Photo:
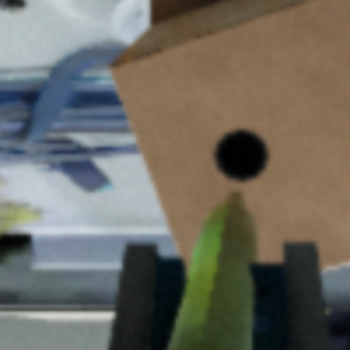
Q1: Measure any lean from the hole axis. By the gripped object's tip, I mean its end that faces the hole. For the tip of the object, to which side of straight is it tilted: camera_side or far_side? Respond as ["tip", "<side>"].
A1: ["tip", "far_side"]
